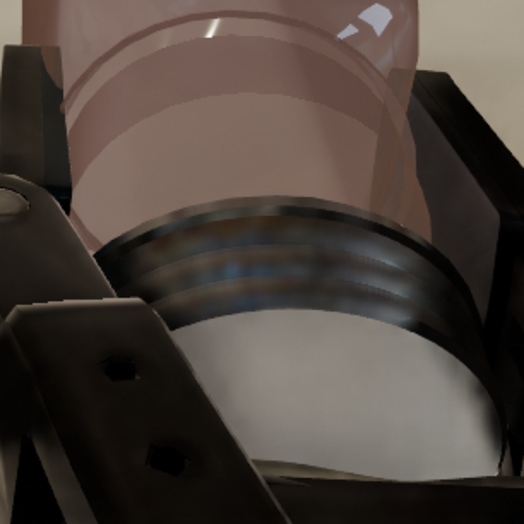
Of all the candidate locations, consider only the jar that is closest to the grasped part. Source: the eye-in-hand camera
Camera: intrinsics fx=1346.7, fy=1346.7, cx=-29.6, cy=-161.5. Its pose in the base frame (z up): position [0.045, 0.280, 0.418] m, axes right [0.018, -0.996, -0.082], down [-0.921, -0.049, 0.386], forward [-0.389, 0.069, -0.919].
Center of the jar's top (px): [244, 249]
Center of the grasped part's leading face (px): [257, 351]
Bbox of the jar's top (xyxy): [62, 95, 430, 390]
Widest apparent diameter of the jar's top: 370 px
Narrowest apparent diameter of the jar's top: 295 px
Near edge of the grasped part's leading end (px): [232, 195]
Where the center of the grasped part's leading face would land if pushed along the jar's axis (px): [253, 328]
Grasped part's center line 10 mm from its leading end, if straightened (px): [269, 428]

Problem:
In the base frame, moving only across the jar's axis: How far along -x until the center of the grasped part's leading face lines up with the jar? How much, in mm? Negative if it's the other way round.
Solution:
-10.1

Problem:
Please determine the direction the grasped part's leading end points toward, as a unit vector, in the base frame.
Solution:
[0.13, 0.03, -0.99]

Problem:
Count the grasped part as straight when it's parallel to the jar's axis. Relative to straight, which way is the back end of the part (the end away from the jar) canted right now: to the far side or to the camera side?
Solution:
Far side

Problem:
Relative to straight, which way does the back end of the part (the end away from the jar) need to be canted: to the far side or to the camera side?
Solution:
Camera side

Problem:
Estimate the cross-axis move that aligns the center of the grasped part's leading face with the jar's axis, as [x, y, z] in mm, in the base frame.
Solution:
[10.1, 1.9, 0.0]

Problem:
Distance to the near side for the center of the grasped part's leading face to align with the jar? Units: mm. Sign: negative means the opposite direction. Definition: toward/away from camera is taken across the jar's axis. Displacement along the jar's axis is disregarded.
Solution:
10.2

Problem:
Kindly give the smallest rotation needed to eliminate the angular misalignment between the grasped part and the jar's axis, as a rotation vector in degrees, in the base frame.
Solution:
[-2, 8, 0]
